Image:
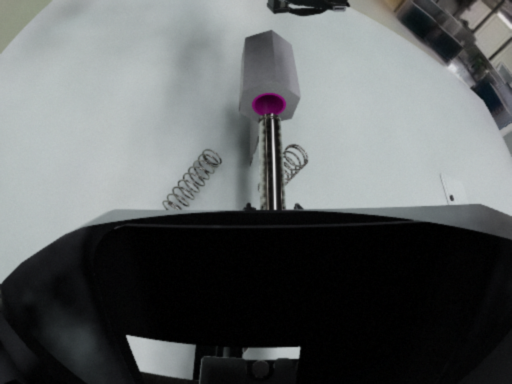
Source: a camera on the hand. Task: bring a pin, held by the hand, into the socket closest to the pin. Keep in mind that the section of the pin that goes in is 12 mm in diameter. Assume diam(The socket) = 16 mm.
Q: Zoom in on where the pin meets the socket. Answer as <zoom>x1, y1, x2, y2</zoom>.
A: <zoom>200, 90, 330, 220</zoom>
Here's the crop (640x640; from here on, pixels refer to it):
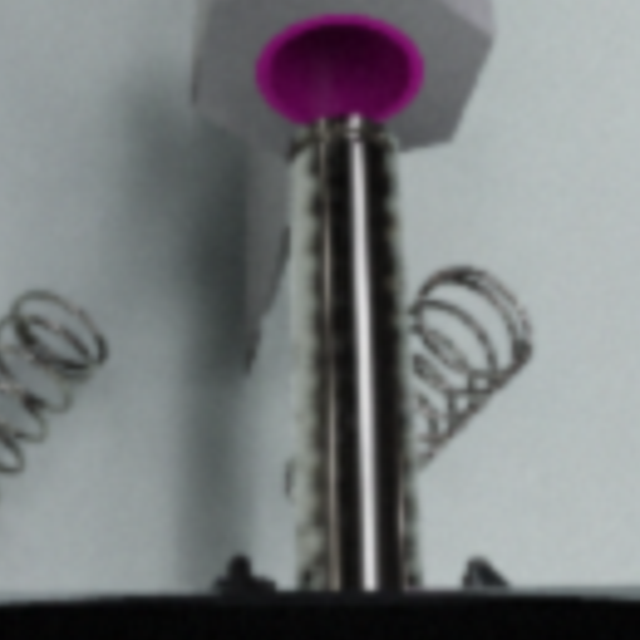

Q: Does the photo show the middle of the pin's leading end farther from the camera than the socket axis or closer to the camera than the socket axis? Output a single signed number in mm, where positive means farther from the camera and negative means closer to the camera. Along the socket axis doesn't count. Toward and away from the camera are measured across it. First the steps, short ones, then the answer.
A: Leading end at (342, 144), socket at (339, 74)
Gap along the axis ≈ 7.2 mm
Pushed straight in, it lands at (340, 97)
Its miss has a component of 22.8 px farther from the camera
Scale that way ≈ 6.03 px/mm
Offset = 22.8 / 6.03 = 3.8 mm
Answer: +3.8

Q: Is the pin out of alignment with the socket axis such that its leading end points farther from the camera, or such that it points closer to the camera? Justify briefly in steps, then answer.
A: If it were straight, the pin would be seen about 49° from end-on
It's seen about 53° from end-on
Its tail end leans 53 - 49 = 4° farther from the camera, so its leading end points closer to the camera
Answer: Closer
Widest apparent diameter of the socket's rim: 144 px
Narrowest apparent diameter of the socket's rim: 98 px
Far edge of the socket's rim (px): (342, 122)
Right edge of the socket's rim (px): (411, 72)
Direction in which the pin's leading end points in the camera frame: [-0.01, -0.93, 0.36]
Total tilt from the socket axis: 4°
